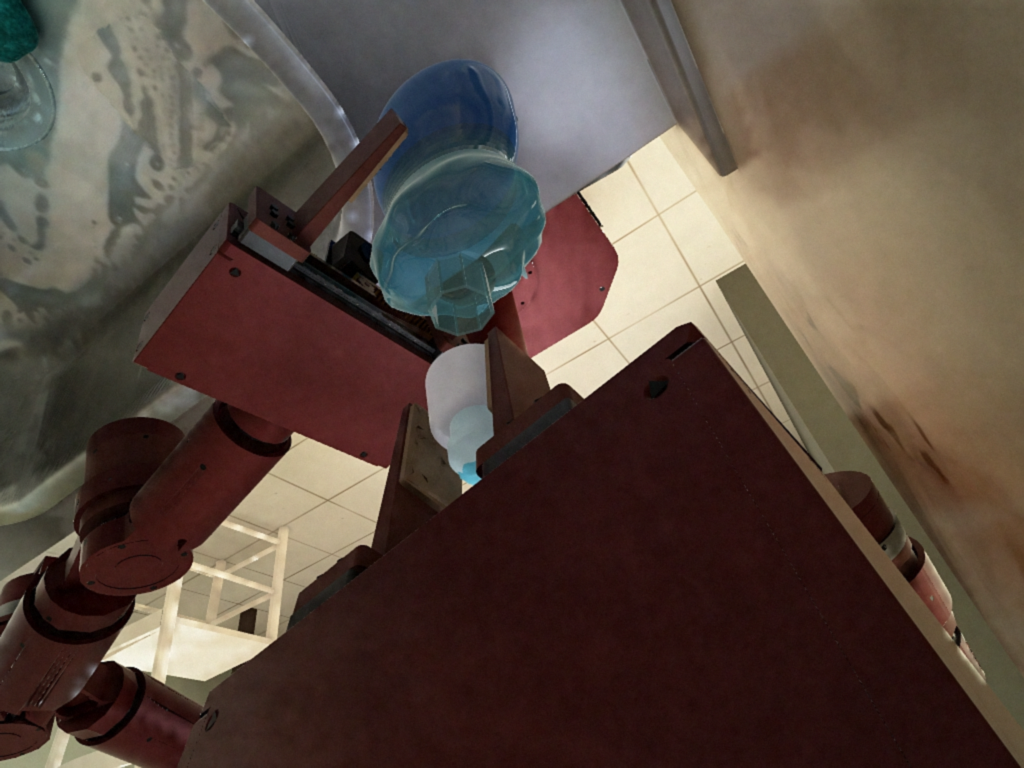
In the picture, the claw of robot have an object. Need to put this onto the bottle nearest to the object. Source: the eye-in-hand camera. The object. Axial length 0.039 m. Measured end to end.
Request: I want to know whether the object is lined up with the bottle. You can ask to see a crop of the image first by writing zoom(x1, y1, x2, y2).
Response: zoom(310, 260, 560, 510)
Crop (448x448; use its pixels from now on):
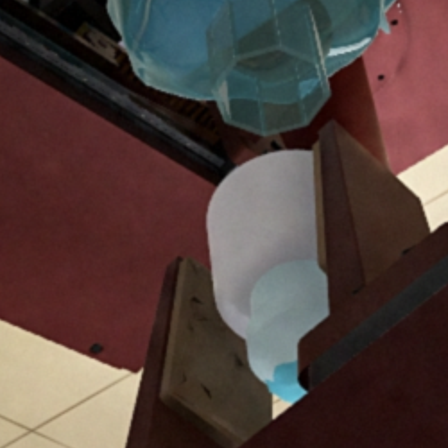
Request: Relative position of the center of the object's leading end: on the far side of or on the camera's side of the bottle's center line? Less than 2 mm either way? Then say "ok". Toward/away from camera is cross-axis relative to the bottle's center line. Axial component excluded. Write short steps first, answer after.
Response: Leading end at (289, 217), bottle at (272, 92)
Gap along the axis ≈ 36.8 mm
Pushed straight on, it lands at (269, 91)
Its miss has a component of 1.4 px towards the camera
Scale that way ≈ 3.59 px/mm
Offset = 1.4 / 3.59 = 0.4 mm
Answer: ok
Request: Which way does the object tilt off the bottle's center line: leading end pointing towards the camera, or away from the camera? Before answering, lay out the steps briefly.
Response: If it were straight, the object would be seen about 48° from end-on
It's seen about 39° from end-on
Its tail end leans 48 - 39 = 9° towards the camera, so its leading end points away from the camera
Answer: away
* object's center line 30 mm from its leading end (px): (310, 327)
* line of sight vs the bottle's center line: 41 deg
